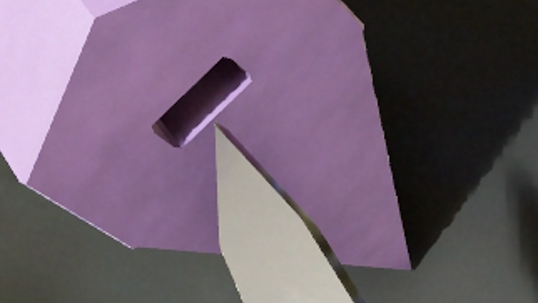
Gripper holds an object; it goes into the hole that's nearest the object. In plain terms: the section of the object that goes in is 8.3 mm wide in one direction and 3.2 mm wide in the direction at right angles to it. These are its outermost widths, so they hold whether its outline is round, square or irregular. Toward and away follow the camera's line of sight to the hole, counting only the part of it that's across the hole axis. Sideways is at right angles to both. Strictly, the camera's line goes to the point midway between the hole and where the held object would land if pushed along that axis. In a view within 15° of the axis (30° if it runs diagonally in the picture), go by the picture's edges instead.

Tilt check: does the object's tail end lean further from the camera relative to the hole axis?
yes
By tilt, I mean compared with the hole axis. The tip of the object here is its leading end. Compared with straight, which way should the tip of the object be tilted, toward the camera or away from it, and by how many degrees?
Away from the camera, 2.0°
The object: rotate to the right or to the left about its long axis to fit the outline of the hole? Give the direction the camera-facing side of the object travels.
right
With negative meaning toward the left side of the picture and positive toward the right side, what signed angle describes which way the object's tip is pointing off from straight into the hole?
+13.0°
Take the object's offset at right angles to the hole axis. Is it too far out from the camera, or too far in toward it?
Too far in toward the camera, 2.5 mm.
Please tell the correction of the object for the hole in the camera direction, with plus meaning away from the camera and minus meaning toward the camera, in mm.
+2.5 mm
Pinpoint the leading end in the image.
(220, 125)
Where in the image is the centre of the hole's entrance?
(202, 103)
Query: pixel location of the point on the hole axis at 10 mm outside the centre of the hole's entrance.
(248, 161)
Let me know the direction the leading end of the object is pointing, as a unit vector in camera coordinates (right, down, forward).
[-0.31, -0.71, 0.63]
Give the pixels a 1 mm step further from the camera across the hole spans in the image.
5.7
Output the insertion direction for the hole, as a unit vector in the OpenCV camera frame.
[-0.48, -0.57, 0.66]
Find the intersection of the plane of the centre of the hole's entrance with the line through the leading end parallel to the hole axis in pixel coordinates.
(193, 91)
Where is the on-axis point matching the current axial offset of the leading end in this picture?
(228, 137)
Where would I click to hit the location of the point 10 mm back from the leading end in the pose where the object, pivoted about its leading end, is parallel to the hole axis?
(270, 187)
